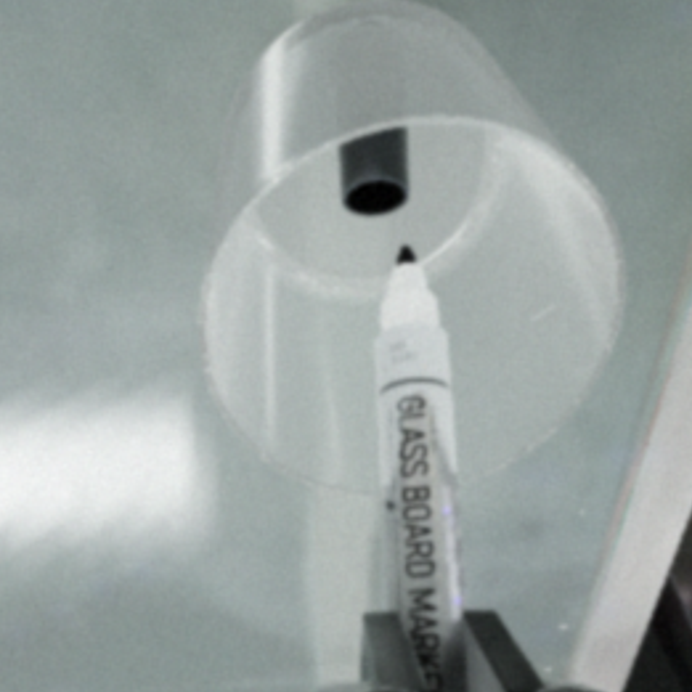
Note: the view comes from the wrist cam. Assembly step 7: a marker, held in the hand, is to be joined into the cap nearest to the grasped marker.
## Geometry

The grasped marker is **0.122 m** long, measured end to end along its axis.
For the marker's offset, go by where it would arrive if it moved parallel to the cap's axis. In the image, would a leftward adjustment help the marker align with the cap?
Yes

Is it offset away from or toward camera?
Away

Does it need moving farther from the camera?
No.

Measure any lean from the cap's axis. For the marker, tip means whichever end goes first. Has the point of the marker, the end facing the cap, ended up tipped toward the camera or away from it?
Away from it

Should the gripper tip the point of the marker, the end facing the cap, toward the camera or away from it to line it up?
Toward the camera
